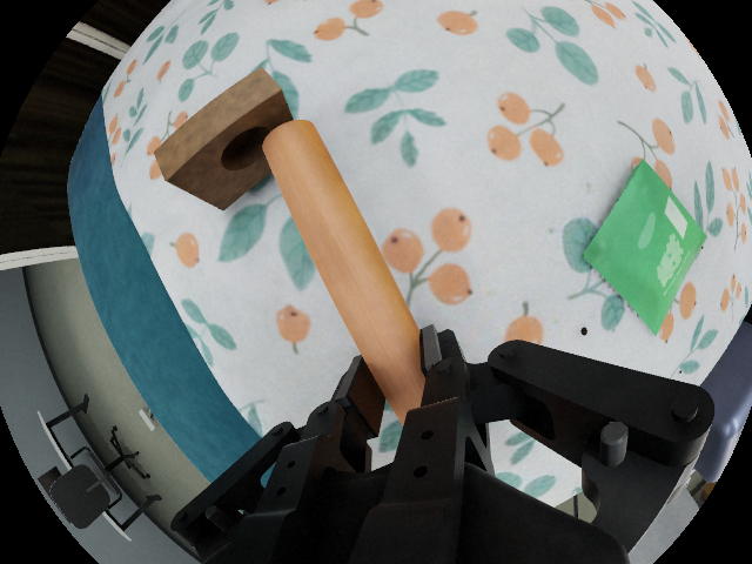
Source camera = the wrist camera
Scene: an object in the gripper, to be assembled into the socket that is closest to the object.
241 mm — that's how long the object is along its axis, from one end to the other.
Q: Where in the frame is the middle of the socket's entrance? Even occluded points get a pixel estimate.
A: (247, 149)
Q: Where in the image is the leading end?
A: (288, 136)
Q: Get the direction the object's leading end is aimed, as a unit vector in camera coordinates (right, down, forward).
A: [-0.45, -0.89, -0.06]
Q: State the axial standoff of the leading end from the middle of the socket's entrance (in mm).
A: 4.8
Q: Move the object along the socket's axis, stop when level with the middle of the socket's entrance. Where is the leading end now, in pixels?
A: (283, 130)
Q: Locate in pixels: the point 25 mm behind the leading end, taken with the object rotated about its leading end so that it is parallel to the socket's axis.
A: (316, 173)
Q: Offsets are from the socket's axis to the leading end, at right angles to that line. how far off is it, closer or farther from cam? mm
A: farther, 5.0 mm
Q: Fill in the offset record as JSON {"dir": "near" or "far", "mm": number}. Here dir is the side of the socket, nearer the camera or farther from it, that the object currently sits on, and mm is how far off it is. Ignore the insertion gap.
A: {"dir": "far", "mm": 5.0}
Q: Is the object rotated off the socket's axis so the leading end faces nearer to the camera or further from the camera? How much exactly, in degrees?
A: 1 deg nearer
